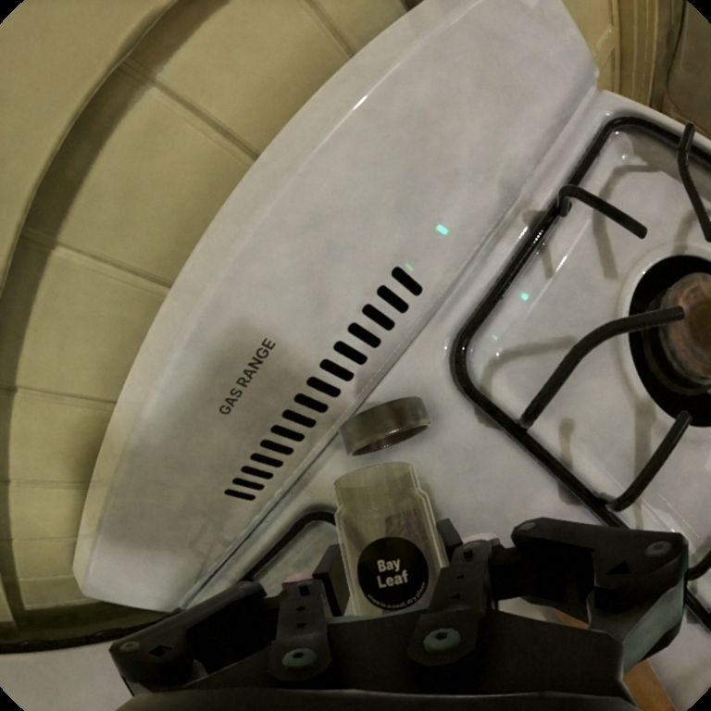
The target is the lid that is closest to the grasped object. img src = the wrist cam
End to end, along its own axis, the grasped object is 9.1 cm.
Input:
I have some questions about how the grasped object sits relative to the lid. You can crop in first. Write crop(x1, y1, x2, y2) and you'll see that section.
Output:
crop(240, 410, 520, 690)
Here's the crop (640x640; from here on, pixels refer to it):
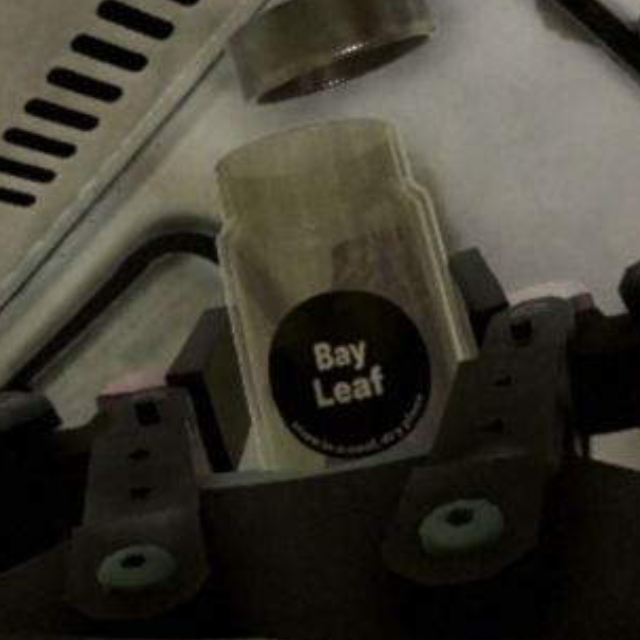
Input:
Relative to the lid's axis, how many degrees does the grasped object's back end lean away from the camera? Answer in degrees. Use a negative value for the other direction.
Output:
-12
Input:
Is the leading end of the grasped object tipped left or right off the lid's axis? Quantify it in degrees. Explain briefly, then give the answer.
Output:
Leading end at [306, 151]
50 mm back along its center line: [364, 391]
If it were straight, that would be at [389, 375]
The difference has a component of 26.3 px left
At about 5.23 px/mm, that's 26.3 / 5.23 = 5.0 mm
Its back end leans asin(5.0 / 50) = 6° that way, so its leading end points right
Answer: 6° right
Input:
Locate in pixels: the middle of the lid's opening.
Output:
[343, 71]
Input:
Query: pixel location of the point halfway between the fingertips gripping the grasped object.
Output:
[352, 321]
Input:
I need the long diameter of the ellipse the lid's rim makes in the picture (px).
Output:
185
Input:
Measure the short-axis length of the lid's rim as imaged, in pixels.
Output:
23
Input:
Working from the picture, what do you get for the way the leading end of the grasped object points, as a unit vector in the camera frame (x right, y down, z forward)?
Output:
[-0.20, -0.79, 0.58]
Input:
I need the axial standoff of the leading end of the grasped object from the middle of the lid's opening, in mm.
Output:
13.3
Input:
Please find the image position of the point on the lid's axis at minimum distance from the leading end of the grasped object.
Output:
[365, 130]
